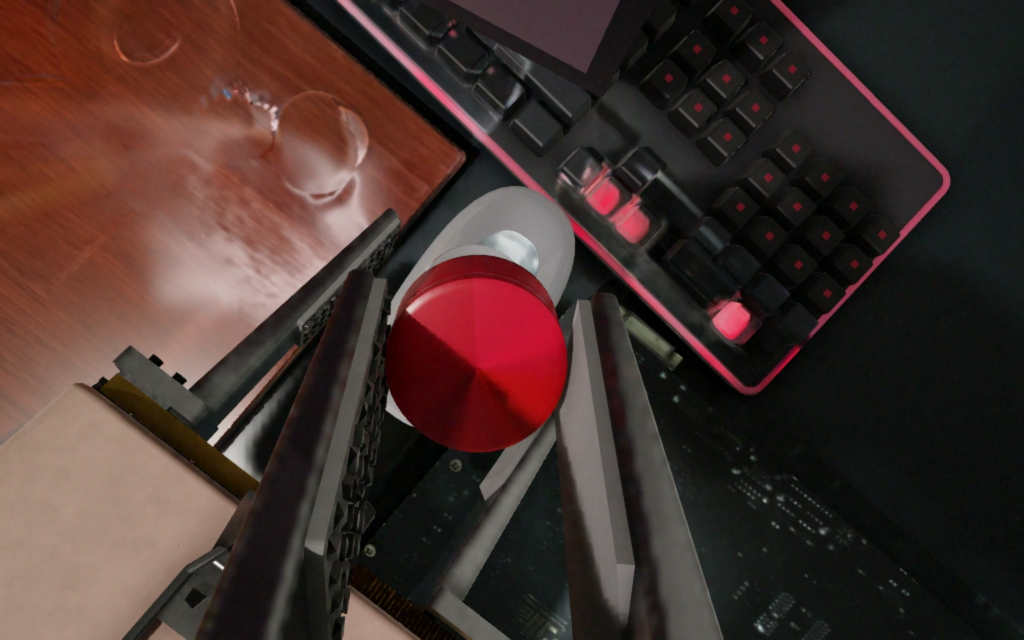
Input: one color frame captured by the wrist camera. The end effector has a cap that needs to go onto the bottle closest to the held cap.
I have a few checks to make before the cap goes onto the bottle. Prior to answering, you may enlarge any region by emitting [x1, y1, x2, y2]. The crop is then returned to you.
[290, 170, 630, 510]
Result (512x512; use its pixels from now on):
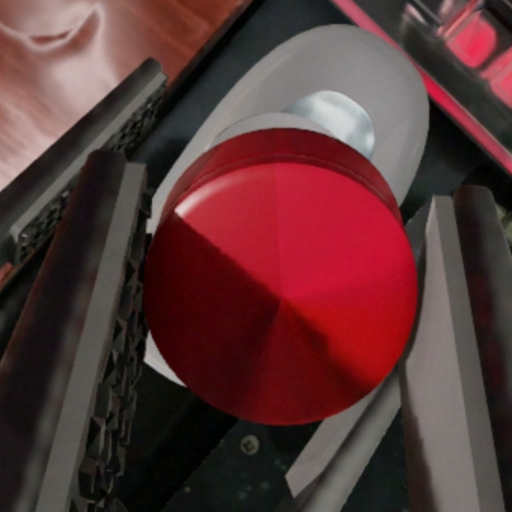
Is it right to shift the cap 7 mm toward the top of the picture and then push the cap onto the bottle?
No. Swing the cap's tail end 16 degrees toward the top of the picture, pivoting on its lower end. Then make that move, and slide it straight on.
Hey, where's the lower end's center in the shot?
(282, 250)
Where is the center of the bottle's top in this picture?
(277, 196)
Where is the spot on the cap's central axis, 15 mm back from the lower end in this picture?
(282, 290)
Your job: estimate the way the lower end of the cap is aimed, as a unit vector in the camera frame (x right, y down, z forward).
[-0.05, -0.27, 0.96]
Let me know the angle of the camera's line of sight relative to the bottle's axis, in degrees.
2 degrees
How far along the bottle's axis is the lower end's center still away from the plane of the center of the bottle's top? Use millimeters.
Hard to tell when looking along the axis: probably 22 to 38 mm. A look from the side would help.
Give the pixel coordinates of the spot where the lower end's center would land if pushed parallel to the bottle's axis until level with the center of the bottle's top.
(279, 246)
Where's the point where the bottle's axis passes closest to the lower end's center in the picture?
(279, 189)
